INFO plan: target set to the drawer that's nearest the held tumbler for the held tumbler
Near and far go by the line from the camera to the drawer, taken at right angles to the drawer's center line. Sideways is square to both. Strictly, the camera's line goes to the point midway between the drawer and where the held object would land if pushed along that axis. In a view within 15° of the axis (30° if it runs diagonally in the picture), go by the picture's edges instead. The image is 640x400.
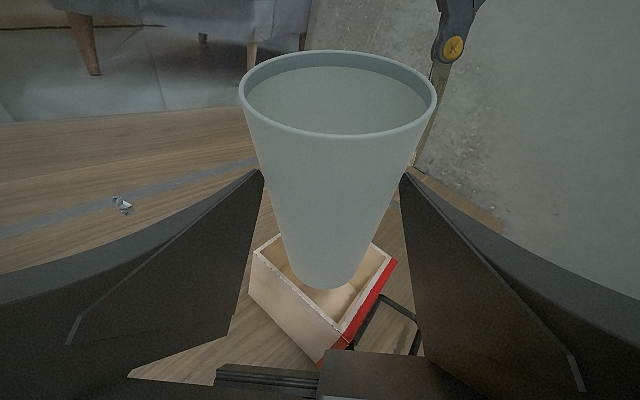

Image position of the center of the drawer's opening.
(327, 254)
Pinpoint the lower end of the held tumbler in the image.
(324, 254)
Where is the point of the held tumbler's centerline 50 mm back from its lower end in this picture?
(326, 227)
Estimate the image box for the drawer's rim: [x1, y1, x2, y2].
[258, 207, 386, 327]
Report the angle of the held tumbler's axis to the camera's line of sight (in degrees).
27 deg
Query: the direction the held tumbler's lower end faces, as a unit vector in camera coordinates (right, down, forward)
[-0.02, 0.65, 0.76]
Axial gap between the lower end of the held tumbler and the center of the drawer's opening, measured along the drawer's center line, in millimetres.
12 mm
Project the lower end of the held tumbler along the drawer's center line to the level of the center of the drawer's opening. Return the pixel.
(321, 261)
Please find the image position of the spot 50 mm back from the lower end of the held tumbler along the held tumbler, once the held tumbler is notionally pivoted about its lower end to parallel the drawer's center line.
(339, 222)
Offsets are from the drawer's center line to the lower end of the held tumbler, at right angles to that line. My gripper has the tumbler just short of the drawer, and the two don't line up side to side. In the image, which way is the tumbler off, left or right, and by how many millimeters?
Left, 3 mm
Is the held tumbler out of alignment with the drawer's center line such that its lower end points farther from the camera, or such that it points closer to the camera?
Farther
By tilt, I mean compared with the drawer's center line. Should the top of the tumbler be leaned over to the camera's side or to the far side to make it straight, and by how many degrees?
To the far side, 13 degrees.
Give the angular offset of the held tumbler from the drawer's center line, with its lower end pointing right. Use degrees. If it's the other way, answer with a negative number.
10
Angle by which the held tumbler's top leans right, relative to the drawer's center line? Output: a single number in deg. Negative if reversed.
-10
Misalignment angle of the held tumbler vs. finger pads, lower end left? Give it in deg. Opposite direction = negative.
3
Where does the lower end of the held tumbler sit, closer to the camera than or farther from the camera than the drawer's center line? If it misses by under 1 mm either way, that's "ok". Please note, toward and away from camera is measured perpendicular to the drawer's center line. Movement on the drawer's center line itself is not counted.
Closer
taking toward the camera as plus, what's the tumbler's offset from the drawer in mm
+11 mm
